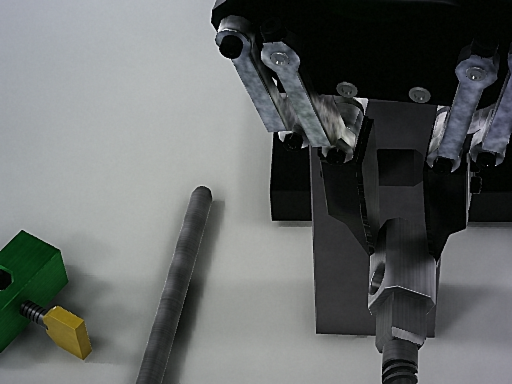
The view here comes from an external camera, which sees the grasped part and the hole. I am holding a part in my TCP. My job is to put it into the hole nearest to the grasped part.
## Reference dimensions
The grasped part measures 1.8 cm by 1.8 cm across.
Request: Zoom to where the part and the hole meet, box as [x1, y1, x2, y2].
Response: [202, 74, 512, 384]
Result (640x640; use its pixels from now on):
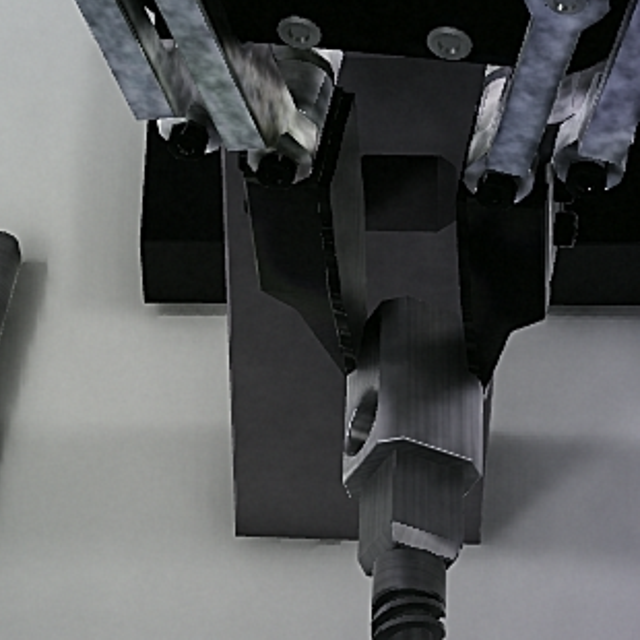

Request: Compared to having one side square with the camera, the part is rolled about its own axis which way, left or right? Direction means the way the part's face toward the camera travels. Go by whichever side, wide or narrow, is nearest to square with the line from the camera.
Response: right

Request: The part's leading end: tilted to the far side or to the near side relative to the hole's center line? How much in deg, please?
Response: 0°

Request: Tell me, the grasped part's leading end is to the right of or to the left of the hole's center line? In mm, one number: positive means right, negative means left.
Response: 2.5

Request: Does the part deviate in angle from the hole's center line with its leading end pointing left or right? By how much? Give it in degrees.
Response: right, 1°

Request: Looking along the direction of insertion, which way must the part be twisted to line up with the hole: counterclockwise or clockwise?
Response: counterclockwise

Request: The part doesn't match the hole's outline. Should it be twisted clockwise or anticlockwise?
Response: anticlockwise

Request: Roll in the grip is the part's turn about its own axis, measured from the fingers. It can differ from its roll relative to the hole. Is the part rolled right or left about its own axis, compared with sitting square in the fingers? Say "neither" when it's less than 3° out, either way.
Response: right

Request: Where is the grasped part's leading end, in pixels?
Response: (415, 337)

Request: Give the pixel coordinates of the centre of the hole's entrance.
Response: (401, 193)

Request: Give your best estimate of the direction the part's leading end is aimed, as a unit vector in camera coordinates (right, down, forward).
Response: [0.10, -0.74, 0.66]

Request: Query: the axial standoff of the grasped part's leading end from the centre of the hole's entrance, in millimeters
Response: 32.0 mm

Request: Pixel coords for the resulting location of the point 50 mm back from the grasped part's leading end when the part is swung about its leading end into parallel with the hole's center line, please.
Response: (413, 593)

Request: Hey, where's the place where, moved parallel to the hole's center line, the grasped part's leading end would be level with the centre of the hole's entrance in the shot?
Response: (416, 194)
